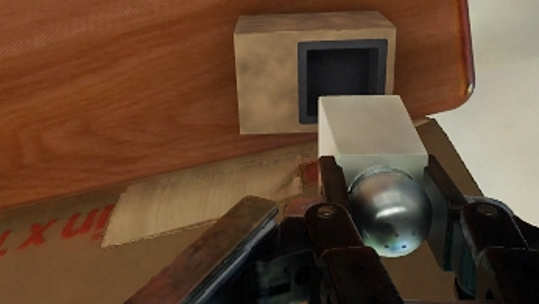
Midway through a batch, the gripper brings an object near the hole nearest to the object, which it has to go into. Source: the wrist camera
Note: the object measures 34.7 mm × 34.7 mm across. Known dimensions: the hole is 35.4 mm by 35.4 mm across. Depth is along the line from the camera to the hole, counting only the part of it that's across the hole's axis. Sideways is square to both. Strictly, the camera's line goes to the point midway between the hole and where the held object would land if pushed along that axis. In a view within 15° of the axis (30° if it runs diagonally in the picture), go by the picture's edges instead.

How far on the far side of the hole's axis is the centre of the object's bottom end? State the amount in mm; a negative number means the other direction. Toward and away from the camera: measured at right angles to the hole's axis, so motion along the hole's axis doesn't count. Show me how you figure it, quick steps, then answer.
Leading end at (357, 132), hole at (341, 82)
Gap along the axis ≈ 34.7 mm
Pushed straight in, it lands at (346, 104)
Its miss has a component of 21.2 px to the far side
Scale that way ≈ 1.84 px/mm
Offset = 21.2 / 1.84 = 11.5 mm
Final answer: 11.5
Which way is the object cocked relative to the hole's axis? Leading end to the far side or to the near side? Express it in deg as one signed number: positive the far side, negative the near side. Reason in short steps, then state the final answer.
Leading end at (357, 132)
50 mm back along its center line: (378, 185)
If it were straight, that would be at (382, 193)
The difference has a component of 8.9 px to the near side
At about 2.5 px/mm, that's 8.9 / 2.5 = 3.6 mm
Its back end leans asin(3.6 / 50) = 4° that way, so its leading end points to the far side
Final answer: 4
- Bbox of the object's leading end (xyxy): [318, 94, 399, 168]
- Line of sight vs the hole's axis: 21°
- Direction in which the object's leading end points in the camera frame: [0.04, -0.30, 0.95]
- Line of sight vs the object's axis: 23°
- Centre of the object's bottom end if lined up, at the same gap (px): (353, 108)
